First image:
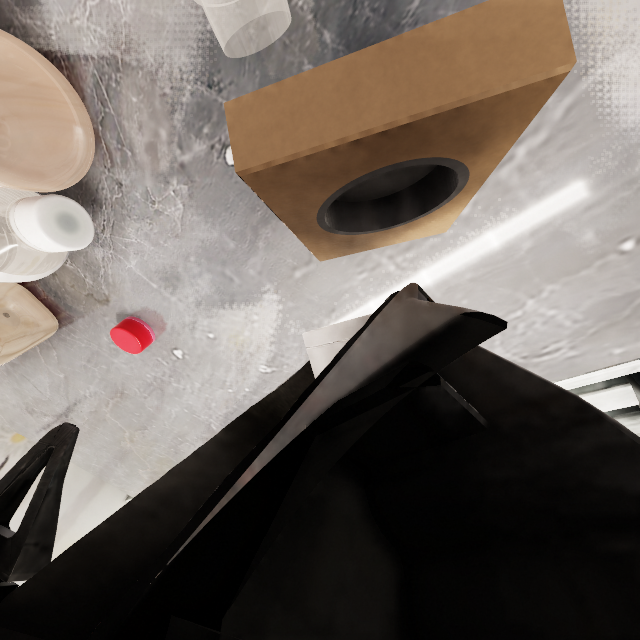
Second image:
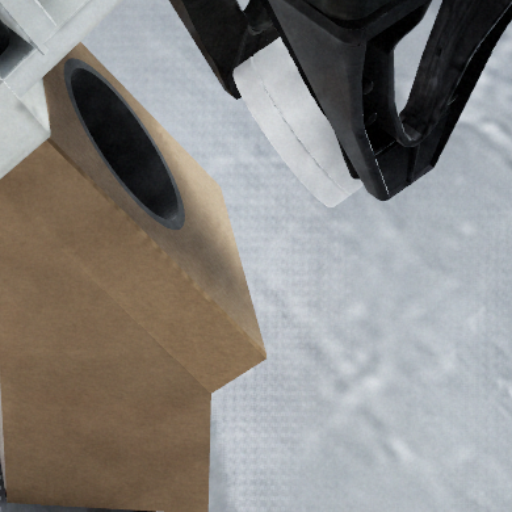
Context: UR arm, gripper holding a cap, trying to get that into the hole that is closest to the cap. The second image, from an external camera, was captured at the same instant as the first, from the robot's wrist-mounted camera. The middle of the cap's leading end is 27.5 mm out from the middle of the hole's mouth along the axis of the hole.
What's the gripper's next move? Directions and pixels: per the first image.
Tilt the cap's rear end 5° left, pivoting on its leading end. Move the cap 15.3 mm right and 7.6 mm closer to the camera. Then slide it straight in.
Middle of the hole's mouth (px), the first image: (387, 205)
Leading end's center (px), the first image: (352, 319)
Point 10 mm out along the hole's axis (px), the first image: (395, 242)
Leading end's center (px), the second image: (282, 138)
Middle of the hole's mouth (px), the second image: (125, 143)
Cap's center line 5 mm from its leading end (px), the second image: (305, 122)
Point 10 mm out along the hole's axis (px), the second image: (168, 115)
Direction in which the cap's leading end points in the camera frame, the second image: [-0.79, 0.57, 0.20]
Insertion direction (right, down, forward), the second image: [-0.80, 0.53, 0.28]
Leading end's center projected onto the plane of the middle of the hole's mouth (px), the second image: (161, 218)
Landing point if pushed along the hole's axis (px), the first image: (335, 230)

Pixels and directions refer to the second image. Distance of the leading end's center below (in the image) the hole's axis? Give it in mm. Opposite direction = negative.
15.3

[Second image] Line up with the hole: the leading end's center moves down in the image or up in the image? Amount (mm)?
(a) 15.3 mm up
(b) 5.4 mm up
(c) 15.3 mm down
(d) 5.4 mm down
a
